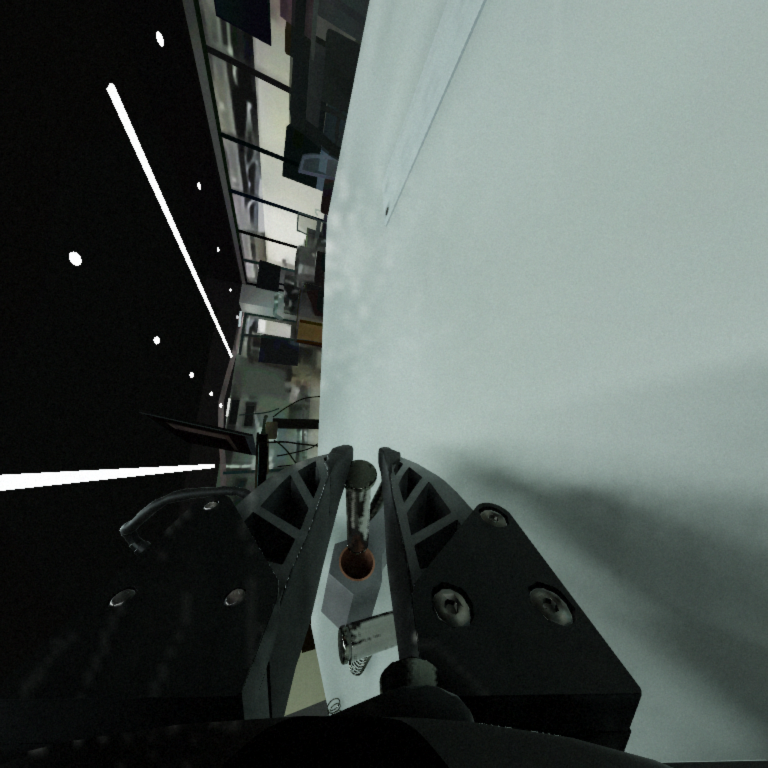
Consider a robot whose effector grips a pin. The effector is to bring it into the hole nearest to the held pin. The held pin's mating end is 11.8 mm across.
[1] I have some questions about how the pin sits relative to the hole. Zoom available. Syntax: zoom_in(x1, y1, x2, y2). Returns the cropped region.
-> zoom_in(280, 480, 420, 620)
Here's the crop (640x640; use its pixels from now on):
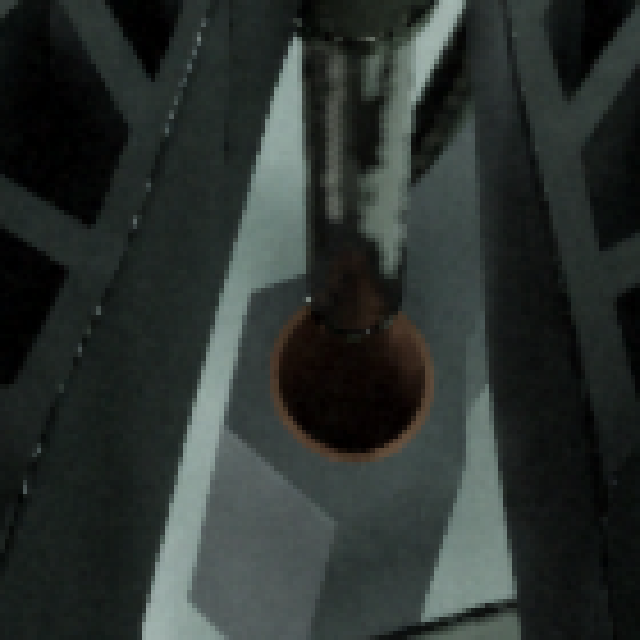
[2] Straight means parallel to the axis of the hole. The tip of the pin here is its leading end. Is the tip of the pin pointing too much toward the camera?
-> No
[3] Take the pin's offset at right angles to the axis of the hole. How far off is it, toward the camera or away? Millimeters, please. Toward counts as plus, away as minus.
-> -6.6 mm
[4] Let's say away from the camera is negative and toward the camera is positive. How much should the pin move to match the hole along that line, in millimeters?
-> +6.6 mm
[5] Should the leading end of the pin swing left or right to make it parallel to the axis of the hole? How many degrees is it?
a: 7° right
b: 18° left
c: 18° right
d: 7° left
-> d
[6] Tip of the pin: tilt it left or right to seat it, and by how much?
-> Left by 7°
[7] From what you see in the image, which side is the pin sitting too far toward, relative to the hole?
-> The left
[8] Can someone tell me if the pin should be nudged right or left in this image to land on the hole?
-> It should be nudged right.
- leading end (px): (355, 292)
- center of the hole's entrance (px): (352, 372)
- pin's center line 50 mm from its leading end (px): (358, 25)
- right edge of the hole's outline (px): (424, 392)
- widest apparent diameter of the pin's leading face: 104 px
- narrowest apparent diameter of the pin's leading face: 95 px
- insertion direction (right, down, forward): [-0.20, 0.93, 0.30]
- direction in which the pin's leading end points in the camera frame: [-0.06, 0.87, 0.49]
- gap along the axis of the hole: 4.0 mm
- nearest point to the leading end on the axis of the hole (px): (358, 348)
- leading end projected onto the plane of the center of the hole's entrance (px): (350, 316)
